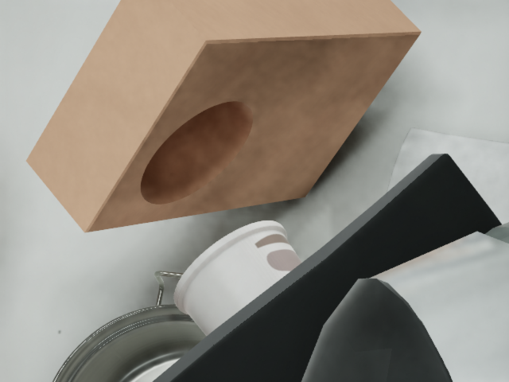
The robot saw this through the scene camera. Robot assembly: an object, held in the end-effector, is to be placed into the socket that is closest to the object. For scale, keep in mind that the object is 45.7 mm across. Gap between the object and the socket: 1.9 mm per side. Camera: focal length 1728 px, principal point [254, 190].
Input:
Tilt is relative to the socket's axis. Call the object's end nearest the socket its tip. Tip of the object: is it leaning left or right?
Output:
Right.
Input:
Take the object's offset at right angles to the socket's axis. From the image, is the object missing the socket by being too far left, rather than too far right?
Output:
Yes
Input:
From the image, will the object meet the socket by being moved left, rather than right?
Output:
No
